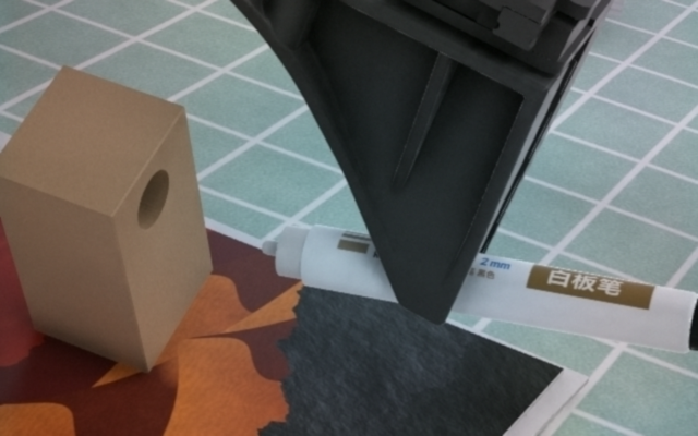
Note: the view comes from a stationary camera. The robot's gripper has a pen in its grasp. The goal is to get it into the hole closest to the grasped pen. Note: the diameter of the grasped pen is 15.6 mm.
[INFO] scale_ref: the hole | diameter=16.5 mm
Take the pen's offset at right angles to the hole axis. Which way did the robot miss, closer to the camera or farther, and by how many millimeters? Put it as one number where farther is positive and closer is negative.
-1 mm
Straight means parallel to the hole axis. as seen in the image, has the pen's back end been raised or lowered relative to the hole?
it's been raised.
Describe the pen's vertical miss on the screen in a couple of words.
Too far down
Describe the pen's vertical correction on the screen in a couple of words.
Move it up
